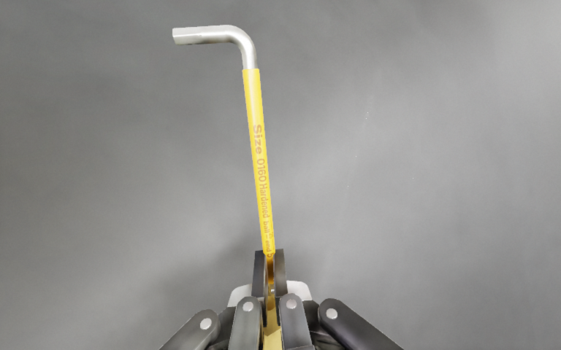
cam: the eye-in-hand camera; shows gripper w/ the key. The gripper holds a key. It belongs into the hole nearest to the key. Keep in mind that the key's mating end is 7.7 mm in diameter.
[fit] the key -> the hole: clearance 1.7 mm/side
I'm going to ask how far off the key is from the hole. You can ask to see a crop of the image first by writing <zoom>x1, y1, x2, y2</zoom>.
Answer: <zoom>220, 240, 320, 340</zoom>
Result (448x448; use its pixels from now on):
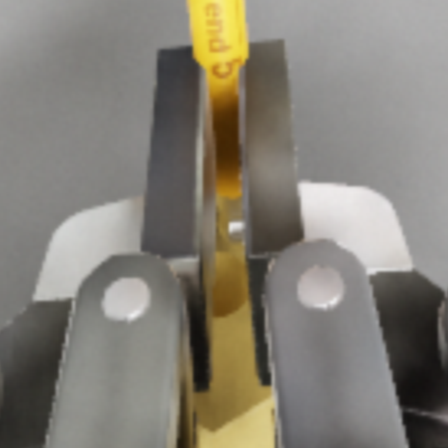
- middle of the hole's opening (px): [214, 284]
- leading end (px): [239, 231]
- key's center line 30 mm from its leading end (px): [223, 82]
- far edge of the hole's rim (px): [214, 251]
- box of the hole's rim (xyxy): [177, 251, 251, 318]
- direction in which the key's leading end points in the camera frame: [0.06, 0.92, 0.39]
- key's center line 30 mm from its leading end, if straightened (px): [238, 78]
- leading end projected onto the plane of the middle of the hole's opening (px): [239, 237]
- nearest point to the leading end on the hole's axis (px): [214, 277]

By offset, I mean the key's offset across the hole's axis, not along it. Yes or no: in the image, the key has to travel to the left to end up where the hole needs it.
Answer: Yes

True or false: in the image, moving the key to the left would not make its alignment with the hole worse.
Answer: True

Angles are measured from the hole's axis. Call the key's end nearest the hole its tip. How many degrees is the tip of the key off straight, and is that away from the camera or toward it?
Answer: 2°, away from the camera

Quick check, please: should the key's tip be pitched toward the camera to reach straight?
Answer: Yes

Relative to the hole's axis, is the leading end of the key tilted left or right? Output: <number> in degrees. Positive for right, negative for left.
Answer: +4

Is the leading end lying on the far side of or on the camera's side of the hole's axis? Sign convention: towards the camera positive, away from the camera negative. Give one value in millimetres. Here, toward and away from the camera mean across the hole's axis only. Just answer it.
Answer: -8

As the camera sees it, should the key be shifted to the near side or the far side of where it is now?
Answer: the near side
